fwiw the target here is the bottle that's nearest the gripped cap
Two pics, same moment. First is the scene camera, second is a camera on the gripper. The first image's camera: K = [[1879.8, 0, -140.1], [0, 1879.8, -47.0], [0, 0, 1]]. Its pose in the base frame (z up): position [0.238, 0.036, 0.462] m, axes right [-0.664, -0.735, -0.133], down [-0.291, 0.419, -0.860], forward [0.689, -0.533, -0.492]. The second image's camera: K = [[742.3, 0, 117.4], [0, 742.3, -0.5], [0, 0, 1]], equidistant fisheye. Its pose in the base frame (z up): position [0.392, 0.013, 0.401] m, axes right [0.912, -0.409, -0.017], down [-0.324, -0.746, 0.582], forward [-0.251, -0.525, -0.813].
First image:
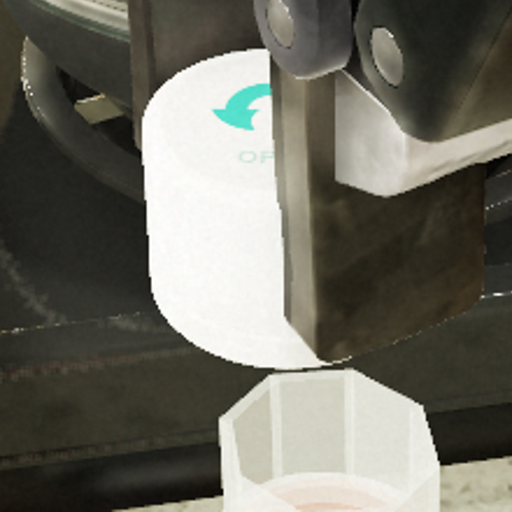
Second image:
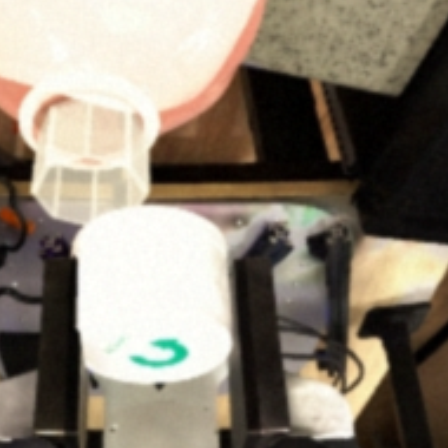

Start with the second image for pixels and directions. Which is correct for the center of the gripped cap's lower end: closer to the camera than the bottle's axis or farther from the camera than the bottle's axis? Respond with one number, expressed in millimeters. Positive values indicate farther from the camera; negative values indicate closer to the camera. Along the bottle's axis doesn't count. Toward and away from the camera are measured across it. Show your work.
The second image: leading end at [149, 252], bottle at [90, 192]
The first image: leading end at [280, 278], bottle at [326, 441]
Let g be the gap along the axis, d the offset away from the second image's camera, and s the offset to the right in the second image
s ≈ 12.4 mm
In the second image it looks 11.5 mm out along the axis: 0.77 g + 0.63 d - 0.03 s = 11.5
In the first image it looks -5.0 mm across the axis (right is positive): 0.88 d - 0.48 s = -5.0
Solving: g = 14.5 mm, d = 1.1 mm
=> 1.1
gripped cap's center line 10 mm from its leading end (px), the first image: [278, 211]
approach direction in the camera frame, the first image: [0.13, 0.86, 0.49]
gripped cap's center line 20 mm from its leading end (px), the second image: [150, 337]
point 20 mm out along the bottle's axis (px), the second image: [86, 270]
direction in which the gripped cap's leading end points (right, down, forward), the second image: [0.02, -0.57, 0.82]
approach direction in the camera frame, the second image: [0.02, -0.58, 0.81]
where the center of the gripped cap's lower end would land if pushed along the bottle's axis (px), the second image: [148, 197]
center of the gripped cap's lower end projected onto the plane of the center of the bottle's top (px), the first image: [283, 370]
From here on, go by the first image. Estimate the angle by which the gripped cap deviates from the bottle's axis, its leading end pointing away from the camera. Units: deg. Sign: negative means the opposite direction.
0
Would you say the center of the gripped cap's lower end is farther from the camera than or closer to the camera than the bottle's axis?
farther
